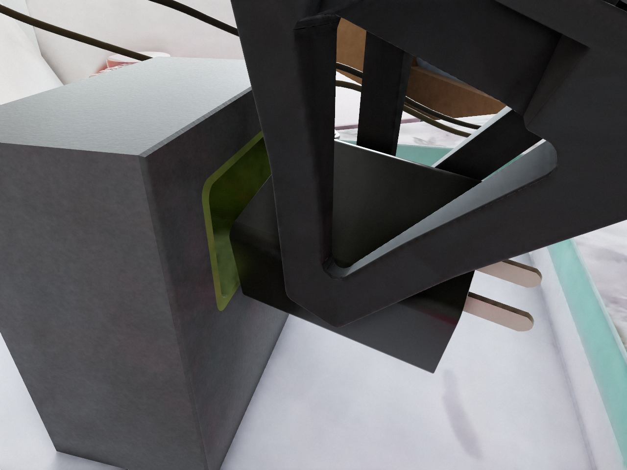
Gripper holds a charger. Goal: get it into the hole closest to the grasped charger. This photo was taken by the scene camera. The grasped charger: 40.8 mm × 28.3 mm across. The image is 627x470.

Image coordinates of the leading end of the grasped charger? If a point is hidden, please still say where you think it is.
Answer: (275, 211)
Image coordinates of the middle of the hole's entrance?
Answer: (249, 208)
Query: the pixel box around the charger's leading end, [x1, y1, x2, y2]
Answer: [225, 125, 309, 298]
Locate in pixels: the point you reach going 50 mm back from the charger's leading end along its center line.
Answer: (460, 276)
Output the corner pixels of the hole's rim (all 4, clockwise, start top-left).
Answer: (207, 188), (272, 128), (277, 221), (222, 303)
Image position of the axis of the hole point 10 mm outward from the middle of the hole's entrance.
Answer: (284, 212)
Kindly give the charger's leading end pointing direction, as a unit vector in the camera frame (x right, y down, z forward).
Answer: [-0.90, -0.32, 0.28]
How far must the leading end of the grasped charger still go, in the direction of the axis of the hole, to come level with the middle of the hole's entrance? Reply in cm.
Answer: 0.71 cm
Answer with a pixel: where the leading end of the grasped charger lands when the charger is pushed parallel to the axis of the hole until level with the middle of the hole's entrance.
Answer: (250, 208)
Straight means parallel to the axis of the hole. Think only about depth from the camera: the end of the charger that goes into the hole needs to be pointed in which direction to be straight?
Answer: Toward the camera
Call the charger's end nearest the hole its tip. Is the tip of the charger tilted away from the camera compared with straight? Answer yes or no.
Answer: yes
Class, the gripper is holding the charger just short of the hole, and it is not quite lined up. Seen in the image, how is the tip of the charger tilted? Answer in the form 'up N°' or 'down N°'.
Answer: up 12°
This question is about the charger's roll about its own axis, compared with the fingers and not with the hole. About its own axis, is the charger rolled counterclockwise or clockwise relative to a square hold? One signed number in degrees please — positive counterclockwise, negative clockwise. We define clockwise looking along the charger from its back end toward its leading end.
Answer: +19
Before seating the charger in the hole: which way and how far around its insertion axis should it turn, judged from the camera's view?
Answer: clockwise 19°
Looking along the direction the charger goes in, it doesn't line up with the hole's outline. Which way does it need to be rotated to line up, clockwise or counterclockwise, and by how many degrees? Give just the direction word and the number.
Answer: clockwise 19
